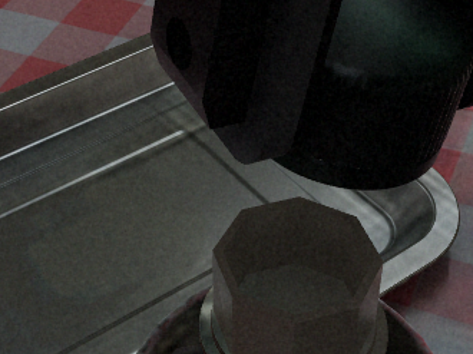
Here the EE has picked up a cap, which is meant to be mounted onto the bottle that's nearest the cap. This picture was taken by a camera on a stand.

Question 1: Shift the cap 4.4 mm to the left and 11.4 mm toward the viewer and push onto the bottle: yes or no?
No. Swing the cap's tail end 10 degrees to the left, pivoting on its bottom. Then make that move, and slide it straight on.
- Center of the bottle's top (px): [296, 255]
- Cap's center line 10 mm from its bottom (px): [354, 63]
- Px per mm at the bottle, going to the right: 7.0
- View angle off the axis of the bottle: 43 degrees
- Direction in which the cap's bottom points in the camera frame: [-0.15, 0.79, 0.59]
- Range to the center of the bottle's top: 14.8 cm
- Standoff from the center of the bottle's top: 16.6 mm
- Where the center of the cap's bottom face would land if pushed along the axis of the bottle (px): [330, 203]
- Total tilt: 10 degrees
